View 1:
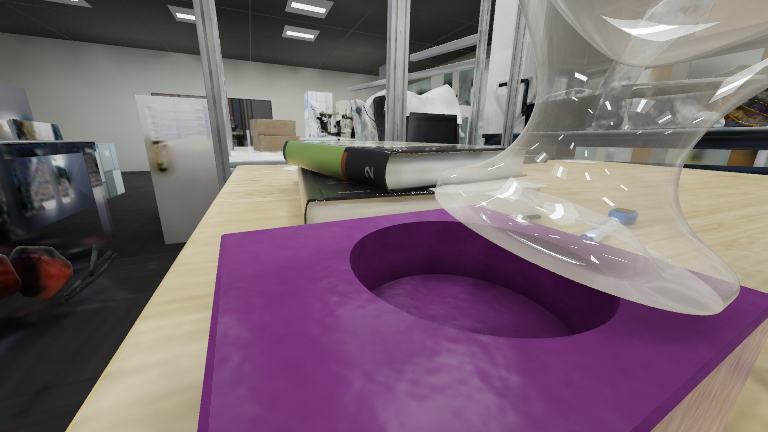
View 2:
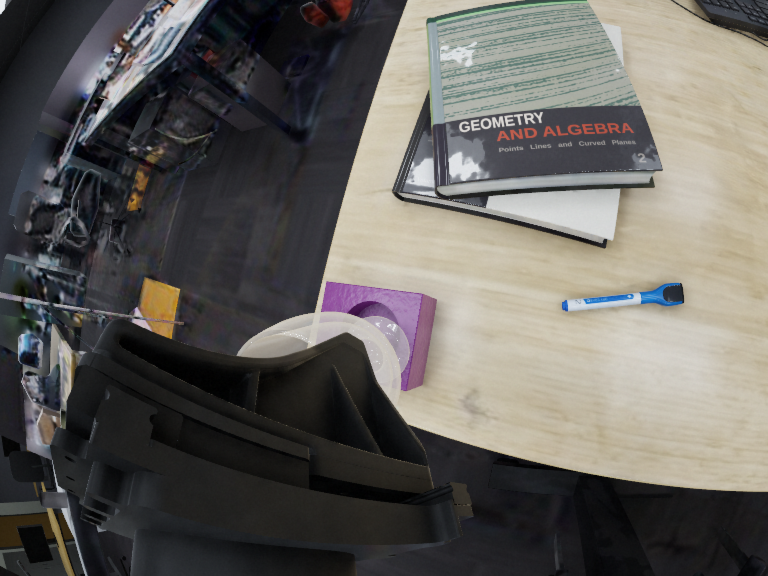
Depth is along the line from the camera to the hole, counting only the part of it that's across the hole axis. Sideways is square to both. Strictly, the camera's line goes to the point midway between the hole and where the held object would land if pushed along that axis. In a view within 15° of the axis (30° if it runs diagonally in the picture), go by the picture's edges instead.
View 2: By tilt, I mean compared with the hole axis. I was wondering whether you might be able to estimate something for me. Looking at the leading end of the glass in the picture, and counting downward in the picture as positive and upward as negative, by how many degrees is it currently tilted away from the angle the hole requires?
-12°

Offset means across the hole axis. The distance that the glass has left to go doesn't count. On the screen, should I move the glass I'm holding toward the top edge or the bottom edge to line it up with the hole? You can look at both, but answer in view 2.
top

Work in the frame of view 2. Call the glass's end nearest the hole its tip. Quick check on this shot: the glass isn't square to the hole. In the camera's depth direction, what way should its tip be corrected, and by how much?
Toward the camera, 7°

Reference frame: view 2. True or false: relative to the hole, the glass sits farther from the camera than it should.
False

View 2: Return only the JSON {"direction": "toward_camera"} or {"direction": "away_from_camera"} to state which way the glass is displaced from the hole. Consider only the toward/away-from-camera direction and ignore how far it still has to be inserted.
{"direction": "toward_camera"}

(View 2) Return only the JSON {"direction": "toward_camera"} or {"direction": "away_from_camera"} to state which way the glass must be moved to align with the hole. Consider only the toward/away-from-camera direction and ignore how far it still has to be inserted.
{"direction": "away_from_camera"}
